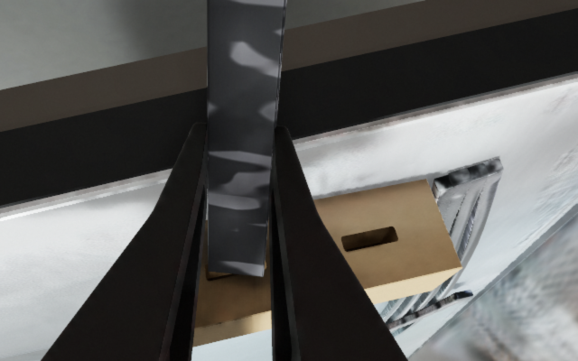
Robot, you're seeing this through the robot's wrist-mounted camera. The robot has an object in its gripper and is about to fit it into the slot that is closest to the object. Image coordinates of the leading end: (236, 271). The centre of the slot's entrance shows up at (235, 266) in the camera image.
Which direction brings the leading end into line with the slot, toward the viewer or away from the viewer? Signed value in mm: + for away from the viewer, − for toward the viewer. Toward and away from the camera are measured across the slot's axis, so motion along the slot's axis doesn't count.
2.5
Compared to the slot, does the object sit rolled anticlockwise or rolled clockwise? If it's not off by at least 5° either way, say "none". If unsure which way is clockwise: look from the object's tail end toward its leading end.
Clockwise
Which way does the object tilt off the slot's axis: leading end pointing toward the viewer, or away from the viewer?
Toward
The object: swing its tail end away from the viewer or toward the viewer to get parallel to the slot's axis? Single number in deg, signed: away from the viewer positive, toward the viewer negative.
-23
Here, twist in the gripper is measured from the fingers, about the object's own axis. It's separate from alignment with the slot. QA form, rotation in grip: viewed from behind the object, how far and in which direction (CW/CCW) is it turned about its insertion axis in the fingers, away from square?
6° CW
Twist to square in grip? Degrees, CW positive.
-6°
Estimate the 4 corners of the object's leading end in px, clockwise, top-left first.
(209, 264), (264, 269), (263, 278), (207, 272)
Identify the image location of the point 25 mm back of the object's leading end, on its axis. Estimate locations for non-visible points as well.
(238, 214)
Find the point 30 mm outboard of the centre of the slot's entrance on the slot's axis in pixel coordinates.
(237, 234)
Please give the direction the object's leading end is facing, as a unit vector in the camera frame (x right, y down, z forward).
[-0.09, 0.77, 0.63]
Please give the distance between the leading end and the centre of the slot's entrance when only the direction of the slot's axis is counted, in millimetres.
3.6
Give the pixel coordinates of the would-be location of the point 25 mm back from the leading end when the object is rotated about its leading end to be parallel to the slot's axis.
(238, 244)
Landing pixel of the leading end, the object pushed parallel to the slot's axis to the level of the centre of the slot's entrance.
(235, 274)
